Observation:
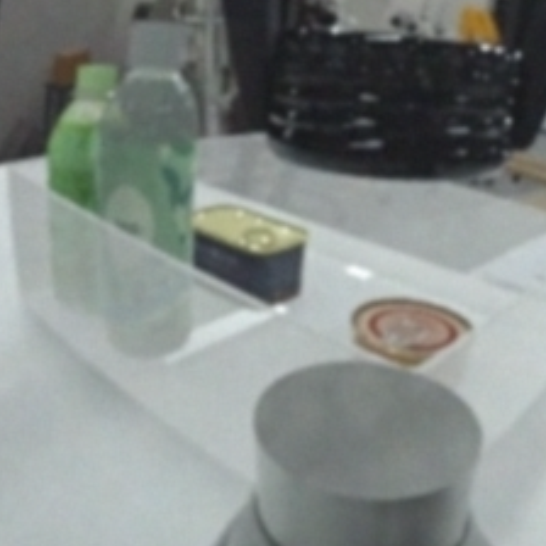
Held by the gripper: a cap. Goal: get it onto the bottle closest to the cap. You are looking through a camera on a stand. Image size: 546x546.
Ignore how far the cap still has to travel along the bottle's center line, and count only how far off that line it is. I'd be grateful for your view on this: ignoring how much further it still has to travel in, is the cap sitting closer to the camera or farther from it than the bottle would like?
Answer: farther
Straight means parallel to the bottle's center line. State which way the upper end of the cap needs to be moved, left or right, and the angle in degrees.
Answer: Right, 4 degrees
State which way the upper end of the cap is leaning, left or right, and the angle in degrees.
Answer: Left, 4 degrees
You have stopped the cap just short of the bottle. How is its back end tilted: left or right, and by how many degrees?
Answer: Left, 4°
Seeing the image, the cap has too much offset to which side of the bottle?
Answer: The left
